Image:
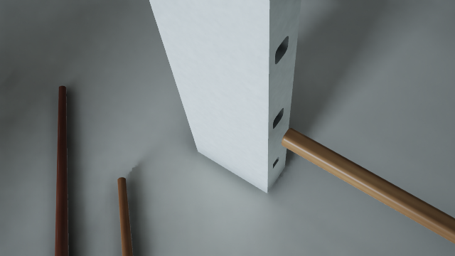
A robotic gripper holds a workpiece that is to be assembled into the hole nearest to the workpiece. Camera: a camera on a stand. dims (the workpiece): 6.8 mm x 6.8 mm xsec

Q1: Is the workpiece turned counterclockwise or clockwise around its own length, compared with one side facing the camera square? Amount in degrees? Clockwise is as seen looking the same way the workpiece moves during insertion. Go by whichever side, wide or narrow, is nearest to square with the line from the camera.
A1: 27.0° clockwise

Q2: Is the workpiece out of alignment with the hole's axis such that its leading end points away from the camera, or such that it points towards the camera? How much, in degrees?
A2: 4.2° towards
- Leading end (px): [285, 135]
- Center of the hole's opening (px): [278, 118]
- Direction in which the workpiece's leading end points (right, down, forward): [-0.84, -0.49, 0.25]
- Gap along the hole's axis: 5.9 mm
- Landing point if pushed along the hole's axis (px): [272, 128]
